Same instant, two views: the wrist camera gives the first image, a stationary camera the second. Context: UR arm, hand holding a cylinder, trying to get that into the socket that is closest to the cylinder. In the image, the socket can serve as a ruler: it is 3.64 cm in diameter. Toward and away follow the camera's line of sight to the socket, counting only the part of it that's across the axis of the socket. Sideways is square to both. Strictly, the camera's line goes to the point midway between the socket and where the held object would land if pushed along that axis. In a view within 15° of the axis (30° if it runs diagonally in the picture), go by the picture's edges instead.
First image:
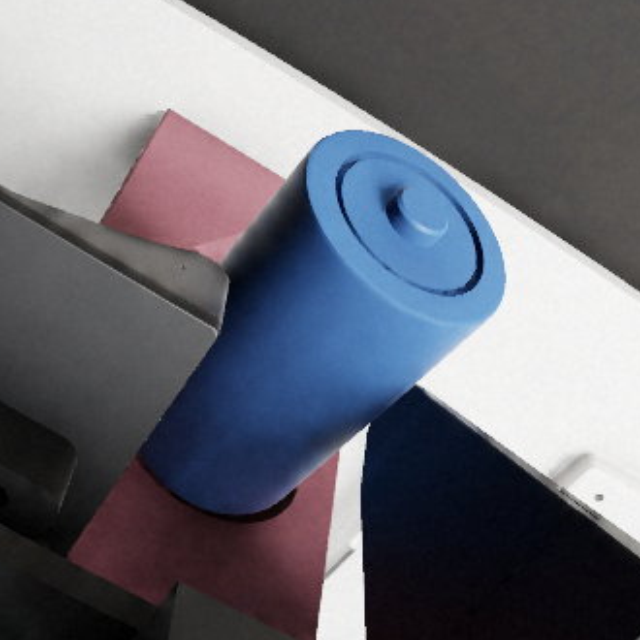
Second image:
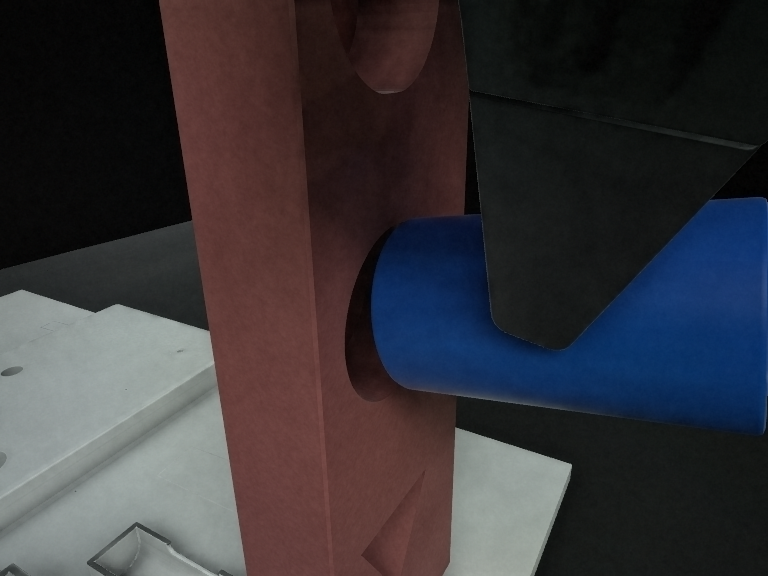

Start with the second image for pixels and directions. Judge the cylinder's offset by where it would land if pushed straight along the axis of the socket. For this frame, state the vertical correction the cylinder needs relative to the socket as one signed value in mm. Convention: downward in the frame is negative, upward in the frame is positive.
-3 mm

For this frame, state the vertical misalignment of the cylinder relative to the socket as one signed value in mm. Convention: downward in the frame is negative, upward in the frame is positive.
+3 mm

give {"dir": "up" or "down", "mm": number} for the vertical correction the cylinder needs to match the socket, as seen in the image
{"dir": "down", "mm": 3}

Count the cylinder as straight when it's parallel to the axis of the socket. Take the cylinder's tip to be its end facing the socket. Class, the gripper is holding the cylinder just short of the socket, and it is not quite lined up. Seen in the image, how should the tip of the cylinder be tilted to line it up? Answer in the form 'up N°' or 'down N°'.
up 9°

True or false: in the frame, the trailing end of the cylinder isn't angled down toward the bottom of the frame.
True

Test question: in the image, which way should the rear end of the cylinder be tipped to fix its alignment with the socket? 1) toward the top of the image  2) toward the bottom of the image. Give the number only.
2

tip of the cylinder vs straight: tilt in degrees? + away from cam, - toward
+6°
